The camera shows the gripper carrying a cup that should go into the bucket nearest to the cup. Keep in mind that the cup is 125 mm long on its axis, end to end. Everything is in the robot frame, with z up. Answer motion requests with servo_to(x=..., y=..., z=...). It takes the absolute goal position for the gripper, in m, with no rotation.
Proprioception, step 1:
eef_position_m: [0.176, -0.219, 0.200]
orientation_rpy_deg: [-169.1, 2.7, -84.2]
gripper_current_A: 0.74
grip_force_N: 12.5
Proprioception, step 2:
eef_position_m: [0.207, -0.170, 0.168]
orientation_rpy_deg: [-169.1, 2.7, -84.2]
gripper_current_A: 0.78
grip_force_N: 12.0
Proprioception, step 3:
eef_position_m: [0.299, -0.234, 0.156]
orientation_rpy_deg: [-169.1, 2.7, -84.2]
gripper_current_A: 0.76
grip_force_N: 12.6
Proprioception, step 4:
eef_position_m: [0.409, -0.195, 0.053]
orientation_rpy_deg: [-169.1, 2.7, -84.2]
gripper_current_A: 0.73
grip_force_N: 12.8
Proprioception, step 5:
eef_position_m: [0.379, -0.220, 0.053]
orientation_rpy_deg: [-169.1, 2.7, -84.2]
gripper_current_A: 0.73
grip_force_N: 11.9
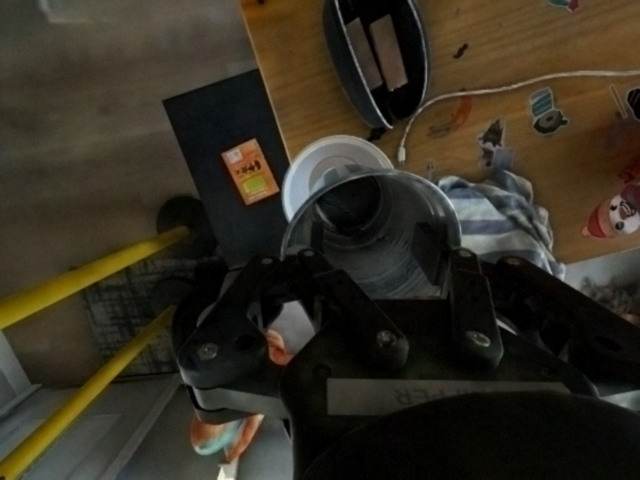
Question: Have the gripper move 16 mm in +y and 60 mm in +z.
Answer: servo_to(x=0.379, y=-0.204, z=0.113)
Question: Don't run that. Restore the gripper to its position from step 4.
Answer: servo_to(x=0.409, y=-0.195, z=0.053)
